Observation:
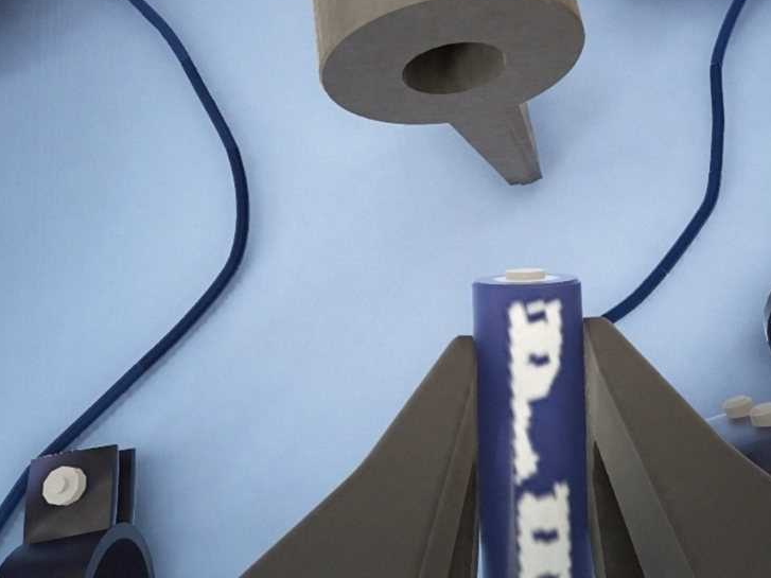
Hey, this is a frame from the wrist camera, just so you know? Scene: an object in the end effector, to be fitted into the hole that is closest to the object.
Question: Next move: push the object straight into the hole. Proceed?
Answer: No. Swing the object's tail end 8° right and 16° to the near side, pivoting on its leading end. Shift the object 4.4 mm left and 1.2 mm to the far side. Then push it straight in.
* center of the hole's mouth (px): (454, 69)
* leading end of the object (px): (525, 270)
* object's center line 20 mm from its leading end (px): (531, 431)
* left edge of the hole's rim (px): (402, 79)
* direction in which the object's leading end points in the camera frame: [-0.04, -1.00, 0.05]
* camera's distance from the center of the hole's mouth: 10.1 cm
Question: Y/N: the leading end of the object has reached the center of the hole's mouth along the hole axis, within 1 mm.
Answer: no
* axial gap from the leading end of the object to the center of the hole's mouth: 30.2 mm
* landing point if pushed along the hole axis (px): (484, 60)
